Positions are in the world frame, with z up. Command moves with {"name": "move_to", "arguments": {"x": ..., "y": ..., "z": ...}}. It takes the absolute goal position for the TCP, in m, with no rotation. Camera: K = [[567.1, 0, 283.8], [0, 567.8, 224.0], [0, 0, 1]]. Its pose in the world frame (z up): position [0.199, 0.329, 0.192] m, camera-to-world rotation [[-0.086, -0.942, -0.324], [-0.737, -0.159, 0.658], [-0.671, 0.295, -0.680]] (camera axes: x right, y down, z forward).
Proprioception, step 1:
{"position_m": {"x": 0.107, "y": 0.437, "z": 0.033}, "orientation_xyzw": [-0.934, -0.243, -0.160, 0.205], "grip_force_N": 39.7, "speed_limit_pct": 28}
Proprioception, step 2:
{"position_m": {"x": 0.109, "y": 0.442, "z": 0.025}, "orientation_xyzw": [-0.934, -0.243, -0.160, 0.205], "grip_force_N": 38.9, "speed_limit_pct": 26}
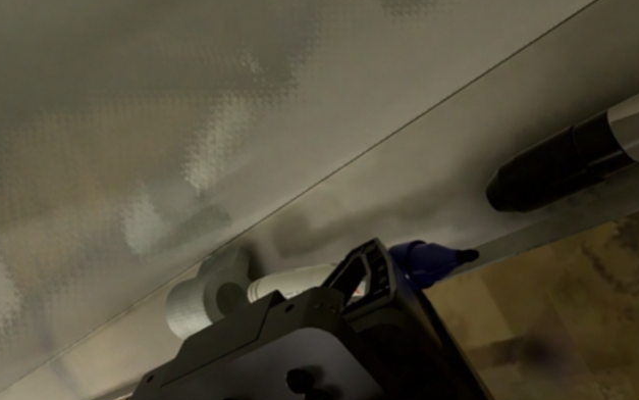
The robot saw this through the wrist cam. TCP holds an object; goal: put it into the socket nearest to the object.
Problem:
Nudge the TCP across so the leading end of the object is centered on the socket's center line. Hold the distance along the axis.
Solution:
{"name": "move_to", "arguments": {"x": 0.110, "y": 0.443, "z": 0.030}}

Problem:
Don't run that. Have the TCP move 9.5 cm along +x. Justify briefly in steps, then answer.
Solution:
Now at {"x": 0.109, "y": 0.442, "z": 0.025}
Move by {"x": 0.095, "y": 0.000, "z": 0.000}
x: 0.109 + 0.095 = 0.204
y: 0.442 + 0.000 = 0.442
z: 0.025 + 0.000 = 0.025
=> {"name": "move_to", "arguments": {"x": 0.204, "y": 0.442, "z": 0.025}}
